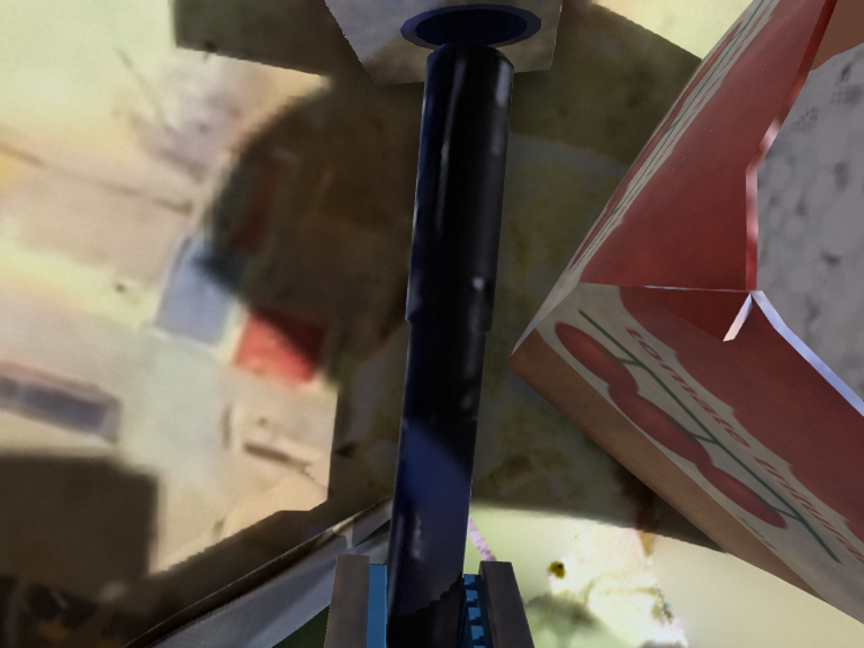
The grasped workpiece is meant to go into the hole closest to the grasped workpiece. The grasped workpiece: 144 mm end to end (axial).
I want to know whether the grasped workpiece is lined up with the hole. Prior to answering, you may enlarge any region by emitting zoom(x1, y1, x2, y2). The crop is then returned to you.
zoom(200, 0, 630, 430)
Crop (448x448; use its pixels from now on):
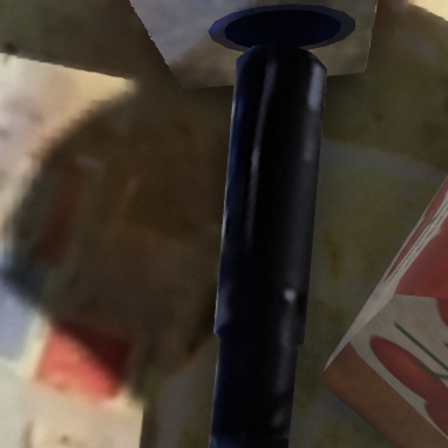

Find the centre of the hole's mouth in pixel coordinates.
(282, 30)

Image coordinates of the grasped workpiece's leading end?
(282, 54)

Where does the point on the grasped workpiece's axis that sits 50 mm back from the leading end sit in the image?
(255, 333)

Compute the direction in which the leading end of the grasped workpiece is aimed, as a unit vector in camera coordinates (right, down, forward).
[0.09, -1.00, 0.00]

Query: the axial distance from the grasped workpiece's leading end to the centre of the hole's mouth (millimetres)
1.6 mm

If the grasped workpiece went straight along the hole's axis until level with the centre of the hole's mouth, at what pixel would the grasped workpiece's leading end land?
(281, 45)

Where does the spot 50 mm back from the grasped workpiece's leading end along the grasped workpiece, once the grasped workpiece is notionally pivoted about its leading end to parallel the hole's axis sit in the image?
(297, 333)

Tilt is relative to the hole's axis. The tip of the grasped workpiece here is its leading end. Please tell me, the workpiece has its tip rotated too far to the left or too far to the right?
Too far to the right.

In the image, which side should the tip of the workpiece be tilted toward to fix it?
Left

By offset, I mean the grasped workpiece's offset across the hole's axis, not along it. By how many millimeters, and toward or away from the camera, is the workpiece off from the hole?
6.4 mm away from the camera.

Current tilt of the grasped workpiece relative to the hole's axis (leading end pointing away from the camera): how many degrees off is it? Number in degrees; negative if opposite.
1
